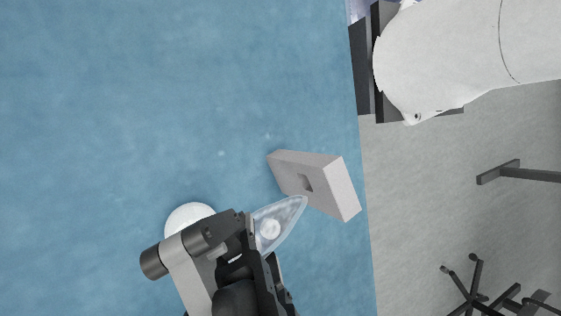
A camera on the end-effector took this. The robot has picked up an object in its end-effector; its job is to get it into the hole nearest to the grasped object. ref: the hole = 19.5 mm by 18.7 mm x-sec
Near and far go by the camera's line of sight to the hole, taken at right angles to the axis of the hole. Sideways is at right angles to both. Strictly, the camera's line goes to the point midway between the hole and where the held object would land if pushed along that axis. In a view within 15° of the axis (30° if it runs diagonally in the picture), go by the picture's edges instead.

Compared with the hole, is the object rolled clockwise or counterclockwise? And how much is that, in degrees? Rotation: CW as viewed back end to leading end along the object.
Hard to tell from this view: probably between 18° clockwise and 12° counterclockwise. I'd look again from closer, or from another side.
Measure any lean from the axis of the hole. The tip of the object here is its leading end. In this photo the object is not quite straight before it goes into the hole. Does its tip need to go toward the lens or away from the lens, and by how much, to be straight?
Toward the lens, 5°
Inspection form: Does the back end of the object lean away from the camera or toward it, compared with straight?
The back end leans 5° toward the camera.
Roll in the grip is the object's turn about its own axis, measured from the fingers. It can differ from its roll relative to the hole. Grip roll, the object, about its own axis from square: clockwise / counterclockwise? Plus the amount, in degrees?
Hard to tell from this view: somewhere between 18° clockwise and 11° counterclockwise. A closer look or another angle would help.
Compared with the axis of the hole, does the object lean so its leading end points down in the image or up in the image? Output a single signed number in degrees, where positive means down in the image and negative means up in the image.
-5
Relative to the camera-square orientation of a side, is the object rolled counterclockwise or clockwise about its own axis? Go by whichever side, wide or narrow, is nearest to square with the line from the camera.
Clockwise
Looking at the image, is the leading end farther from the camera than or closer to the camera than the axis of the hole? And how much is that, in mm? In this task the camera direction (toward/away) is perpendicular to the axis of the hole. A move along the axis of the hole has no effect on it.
Hard to tell from this view: somewhere between 11.0 mm closer and 0.0 mm. I'd look again from closer, or from another side.
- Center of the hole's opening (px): (304, 182)
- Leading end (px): (304, 196)
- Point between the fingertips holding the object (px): (252, 244)
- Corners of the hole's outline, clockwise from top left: (296, 172), (306, 175), (314, 193), (303, 189)
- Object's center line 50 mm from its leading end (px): (262, 231)
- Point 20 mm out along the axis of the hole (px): (288, 193)
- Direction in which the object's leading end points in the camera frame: [0.74, -0.51, 0.44]
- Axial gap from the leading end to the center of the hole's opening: 10.1 mm
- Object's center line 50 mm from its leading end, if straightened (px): (258, 227)
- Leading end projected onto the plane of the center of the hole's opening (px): (312, 190)
